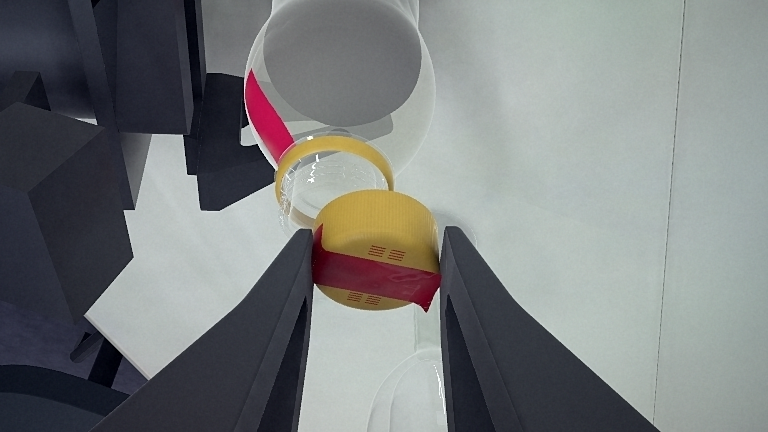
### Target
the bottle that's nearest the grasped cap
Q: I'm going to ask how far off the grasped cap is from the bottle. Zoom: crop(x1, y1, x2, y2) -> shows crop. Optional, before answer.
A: crop(200, 92, 540, 432)
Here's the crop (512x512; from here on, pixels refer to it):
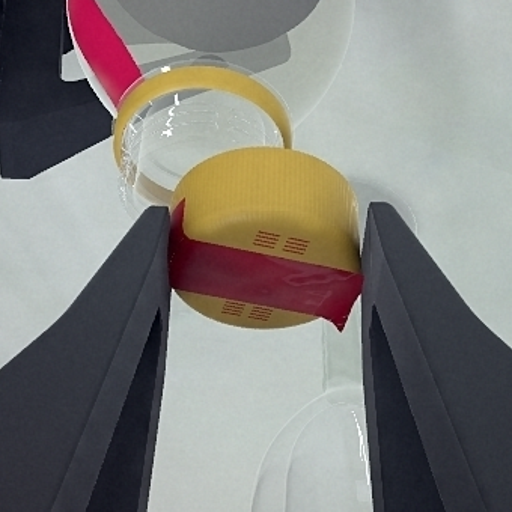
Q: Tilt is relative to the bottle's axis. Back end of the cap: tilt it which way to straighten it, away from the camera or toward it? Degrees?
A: Toward the camera, 4°
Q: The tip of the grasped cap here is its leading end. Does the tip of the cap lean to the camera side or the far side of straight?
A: It leans to the camera side, by 4°.
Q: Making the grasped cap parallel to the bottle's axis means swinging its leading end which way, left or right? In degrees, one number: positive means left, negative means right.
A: 1
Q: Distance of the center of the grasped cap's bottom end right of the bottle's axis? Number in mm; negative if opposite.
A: 10.4
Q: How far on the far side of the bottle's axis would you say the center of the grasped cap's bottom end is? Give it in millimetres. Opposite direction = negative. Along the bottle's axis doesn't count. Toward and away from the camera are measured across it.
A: -2.1
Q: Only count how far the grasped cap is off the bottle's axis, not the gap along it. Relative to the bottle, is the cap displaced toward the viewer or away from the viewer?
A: Toward the viewer
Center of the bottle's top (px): [200, 200]
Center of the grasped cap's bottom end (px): [264, 213]
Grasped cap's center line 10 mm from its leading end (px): [263, 263]
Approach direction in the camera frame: [-0.01, -0.68, 0.73]
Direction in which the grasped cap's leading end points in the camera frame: [0.00, -0.73, 0.69]
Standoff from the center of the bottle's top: 4.7 mm
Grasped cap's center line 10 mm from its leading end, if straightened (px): [264, 260]
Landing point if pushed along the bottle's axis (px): [264, 193]
